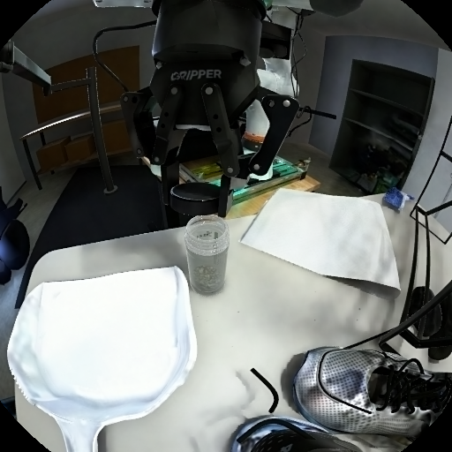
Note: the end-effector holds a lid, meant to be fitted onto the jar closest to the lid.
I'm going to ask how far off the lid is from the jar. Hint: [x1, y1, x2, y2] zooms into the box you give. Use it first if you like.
[150, 130, 270, 250]
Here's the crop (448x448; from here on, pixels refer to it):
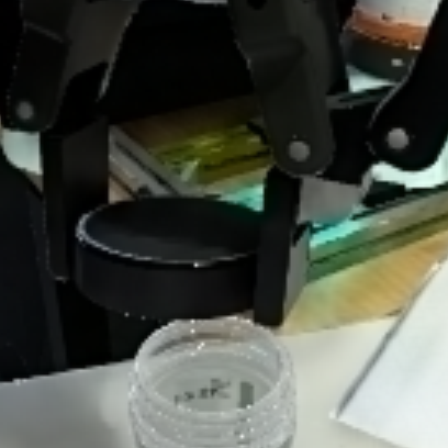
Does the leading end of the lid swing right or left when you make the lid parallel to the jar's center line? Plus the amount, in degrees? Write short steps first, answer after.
Leading end at (177, 275)
10 mm back along its center line: (178, 236)
If it were straight, that would be at (176, 240)
The difference has a component of 2.0 px right
At about 4.2 px/mm, that's 2.0 / 4.2 = 0.5 mm
Its back end leans asin(0.5 / 10) = 3° that way, so its leading end points left
Answer: 3 deg right
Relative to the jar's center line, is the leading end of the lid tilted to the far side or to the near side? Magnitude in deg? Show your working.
Leading end at (177, 275)
10 mm back along its center line: (178, 236)
If it were straight, that would be at (176, 240)
The difference has a component of 4.2 px to the far side
At about 2.2 px/mm, that's 4.2 / 2.2 = 1.9 mm
Its back end leans asin(1.9 / 10) = 11° that way, so its leading end points to the near side
Answer: 11 deg to the near side
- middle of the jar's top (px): (213, 361)
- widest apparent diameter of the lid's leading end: 203 px
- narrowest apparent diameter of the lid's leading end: 82 px
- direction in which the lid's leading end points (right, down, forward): [-0.09, 0.87, 0.49]
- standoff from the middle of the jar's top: 28.2 mm
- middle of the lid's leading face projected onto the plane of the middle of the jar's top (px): (180, 362)
